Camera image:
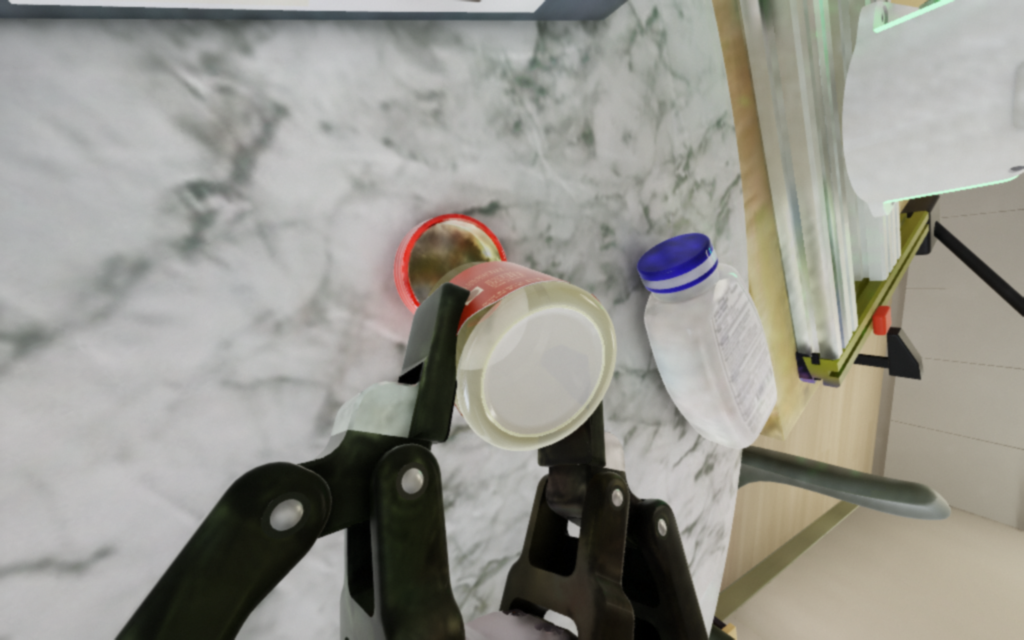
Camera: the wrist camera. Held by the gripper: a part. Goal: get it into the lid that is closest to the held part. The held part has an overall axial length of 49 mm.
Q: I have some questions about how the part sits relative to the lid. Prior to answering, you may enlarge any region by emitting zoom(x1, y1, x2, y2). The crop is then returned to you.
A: zoom(300, 160, 670, 530)
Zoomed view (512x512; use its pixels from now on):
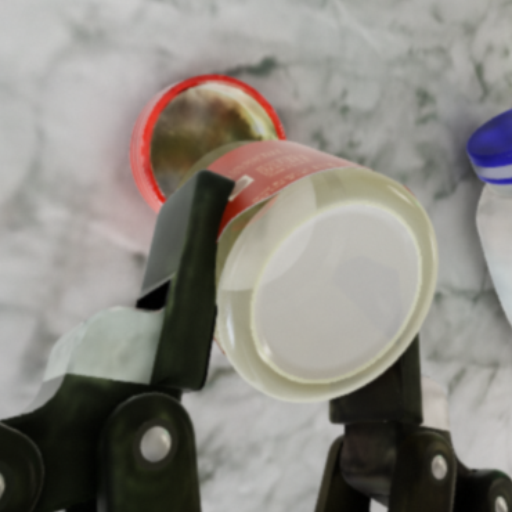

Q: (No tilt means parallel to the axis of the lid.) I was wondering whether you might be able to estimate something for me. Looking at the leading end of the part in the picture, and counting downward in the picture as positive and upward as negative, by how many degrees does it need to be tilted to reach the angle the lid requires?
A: +12.5°

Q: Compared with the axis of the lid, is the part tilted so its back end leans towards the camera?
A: Yes

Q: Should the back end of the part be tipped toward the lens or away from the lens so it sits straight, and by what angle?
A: Away from the lens, 6.0°

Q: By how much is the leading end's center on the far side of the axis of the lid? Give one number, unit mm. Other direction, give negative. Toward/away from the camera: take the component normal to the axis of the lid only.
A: 1.5

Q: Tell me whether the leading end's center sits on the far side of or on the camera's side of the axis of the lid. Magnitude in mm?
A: 1.5 mm to the far side

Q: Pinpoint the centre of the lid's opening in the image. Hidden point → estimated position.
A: (222,155)

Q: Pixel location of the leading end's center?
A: (247,218)

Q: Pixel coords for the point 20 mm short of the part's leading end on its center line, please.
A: (278,244)

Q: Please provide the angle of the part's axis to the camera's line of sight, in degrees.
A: 26.6

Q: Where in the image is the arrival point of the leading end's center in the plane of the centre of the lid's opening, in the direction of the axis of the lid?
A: (225,214)
